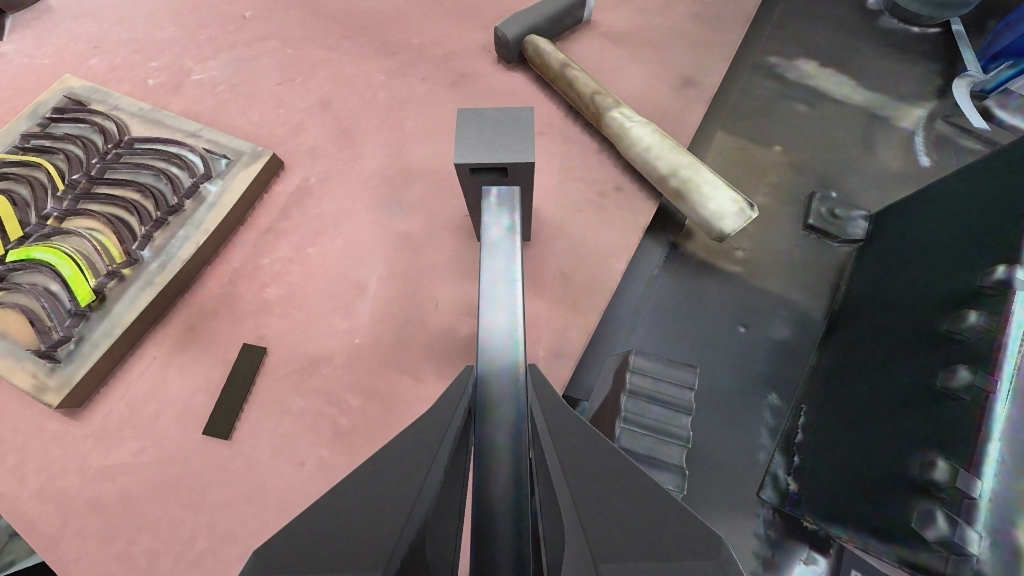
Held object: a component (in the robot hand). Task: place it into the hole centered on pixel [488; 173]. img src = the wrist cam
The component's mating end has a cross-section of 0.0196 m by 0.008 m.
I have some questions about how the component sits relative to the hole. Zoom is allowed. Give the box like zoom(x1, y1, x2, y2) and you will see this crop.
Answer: zoom(400, 140, 610, 350)
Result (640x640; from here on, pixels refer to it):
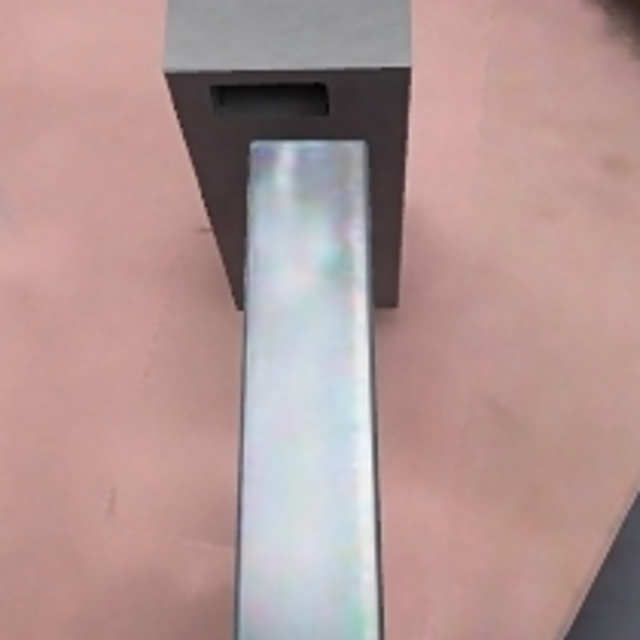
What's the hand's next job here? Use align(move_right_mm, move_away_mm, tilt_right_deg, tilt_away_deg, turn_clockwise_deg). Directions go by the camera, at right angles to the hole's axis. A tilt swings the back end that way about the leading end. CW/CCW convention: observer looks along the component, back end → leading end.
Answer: align(-7.0, 4.5, -1, 6, -2)
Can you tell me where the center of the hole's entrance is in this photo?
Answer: (270, 101)
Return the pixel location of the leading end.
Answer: (309, 153)
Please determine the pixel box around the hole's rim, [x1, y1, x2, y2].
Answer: [208, 82, 329, 118]
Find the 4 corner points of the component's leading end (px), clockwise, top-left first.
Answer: (249, 137), (368, 136), (367, 169), (253, 170)
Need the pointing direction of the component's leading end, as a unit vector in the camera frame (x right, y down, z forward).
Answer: [-0.01, -0.91, 0.41]
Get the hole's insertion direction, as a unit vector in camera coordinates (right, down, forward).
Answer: [0.00, -0.95, 0.31]
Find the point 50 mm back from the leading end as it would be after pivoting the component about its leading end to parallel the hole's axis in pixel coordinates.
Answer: (305, 434)
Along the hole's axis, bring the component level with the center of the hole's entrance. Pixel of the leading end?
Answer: (310, 85)
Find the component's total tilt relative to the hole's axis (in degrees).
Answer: 6 deg
